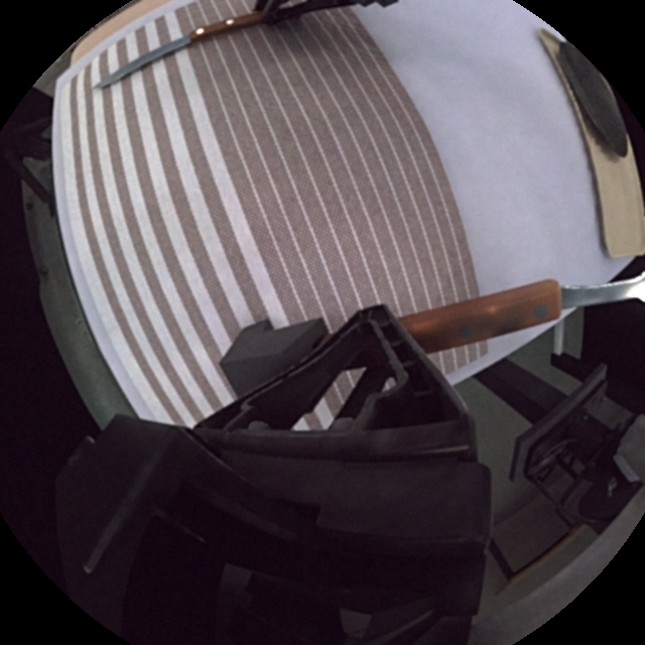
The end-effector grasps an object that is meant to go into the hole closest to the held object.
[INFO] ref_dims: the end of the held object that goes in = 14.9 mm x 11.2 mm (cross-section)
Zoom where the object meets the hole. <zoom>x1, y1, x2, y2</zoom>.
<zoom>250, 240, 440, 430</zoom>
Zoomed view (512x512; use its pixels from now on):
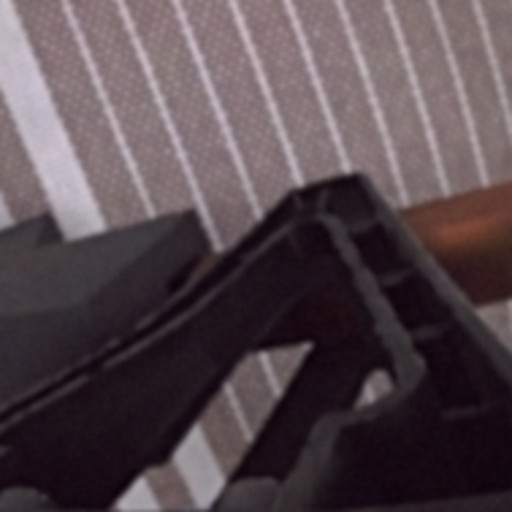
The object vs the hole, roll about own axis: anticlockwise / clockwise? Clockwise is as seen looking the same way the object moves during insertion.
Anticlockwise
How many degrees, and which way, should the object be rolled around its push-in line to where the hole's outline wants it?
12° clockwise.
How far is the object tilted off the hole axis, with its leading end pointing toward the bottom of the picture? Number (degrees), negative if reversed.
1
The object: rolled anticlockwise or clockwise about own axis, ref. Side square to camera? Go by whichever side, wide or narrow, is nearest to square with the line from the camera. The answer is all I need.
Anticlockwise
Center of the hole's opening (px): (201, 309)
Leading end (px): (208, 307)
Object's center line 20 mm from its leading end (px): (318, 286)
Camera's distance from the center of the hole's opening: 11.6 cm
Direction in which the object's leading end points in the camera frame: [-0.81, 0.22, 0.54]
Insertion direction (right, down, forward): [-0.81, 0.20, 0.54]
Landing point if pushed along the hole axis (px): (195, 309)
